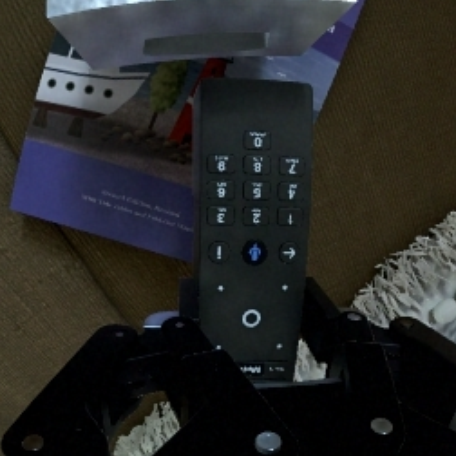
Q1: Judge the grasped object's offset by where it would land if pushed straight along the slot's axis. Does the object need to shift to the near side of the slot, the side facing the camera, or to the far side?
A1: near

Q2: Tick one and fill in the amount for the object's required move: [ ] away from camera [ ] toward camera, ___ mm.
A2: Toward camera, 10.9 mm

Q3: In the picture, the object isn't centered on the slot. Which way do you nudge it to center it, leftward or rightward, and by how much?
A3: Leftward, 16.4 mm

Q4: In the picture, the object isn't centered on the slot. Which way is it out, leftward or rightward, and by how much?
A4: Rightward, 16.4 mm

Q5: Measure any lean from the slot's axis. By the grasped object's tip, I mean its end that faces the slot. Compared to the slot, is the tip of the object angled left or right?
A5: Right.

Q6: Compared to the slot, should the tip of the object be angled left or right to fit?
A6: Left.
